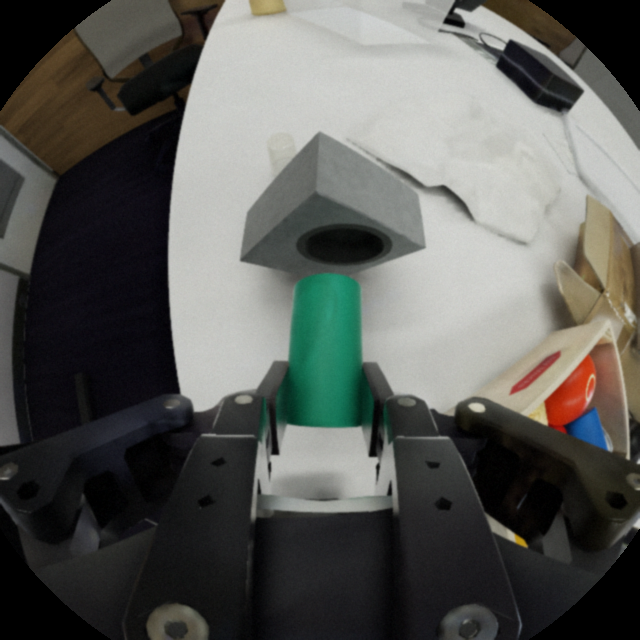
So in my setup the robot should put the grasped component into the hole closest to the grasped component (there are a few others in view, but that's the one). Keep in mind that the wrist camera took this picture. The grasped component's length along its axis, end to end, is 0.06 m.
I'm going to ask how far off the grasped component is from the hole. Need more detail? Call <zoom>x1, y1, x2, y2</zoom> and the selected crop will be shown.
<zoom>190, 200, 490, 500</zoom>
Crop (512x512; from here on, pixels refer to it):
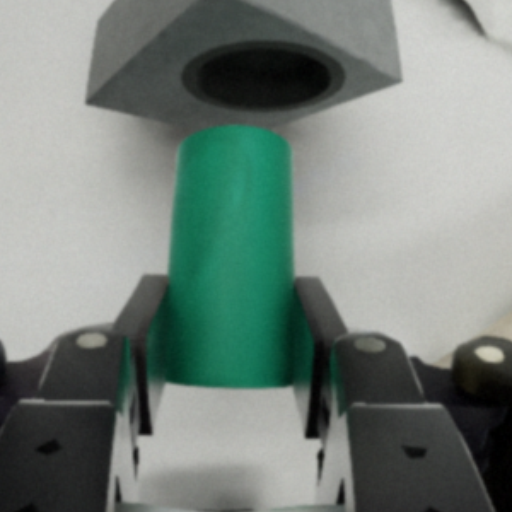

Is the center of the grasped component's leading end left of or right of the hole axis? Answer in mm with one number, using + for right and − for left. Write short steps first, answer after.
Leading end at [235, 152], hole at [263, 82]
Gap along the axis ≈ 18.5 mm
Pushed straight in, it lands at [236, 89]
Its miss has a component of 26.4 px left
Scale that way ≈ 3.63 px/mm
Offset = 26.4 / 3.63 = 7.3 mm
So: -7.3

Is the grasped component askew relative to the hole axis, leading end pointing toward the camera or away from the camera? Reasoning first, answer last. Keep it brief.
If it were straight, the grasped component would be seen about 73° from end-on
It's seen about 63° from end-on
Its back end leans 73 - 63 = 10° toward the camera, so its leading end points away from the camera
So: Away

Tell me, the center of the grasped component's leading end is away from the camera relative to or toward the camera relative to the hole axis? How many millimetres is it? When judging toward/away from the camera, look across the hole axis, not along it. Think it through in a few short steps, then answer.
Leading end at [235, 152], hole at [263, 82]
Gap along the axis ≈ 18.5 mm
Pushed straight in, it lands at [236, 89]
Its miss has a component of 8.3 px away from the camera
Scale that way ≈ 1.52 px/mm
Offset = 8.3 / 1.52 = 5.5 mm
So: Away, 5.5 mm
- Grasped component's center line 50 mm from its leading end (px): [229, 343]
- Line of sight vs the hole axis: 64°
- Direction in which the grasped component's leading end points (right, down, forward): [0.03, -0.94, 0.35]
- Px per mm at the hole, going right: 3.7
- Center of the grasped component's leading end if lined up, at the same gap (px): [262, 146]
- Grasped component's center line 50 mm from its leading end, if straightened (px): [229, 341]
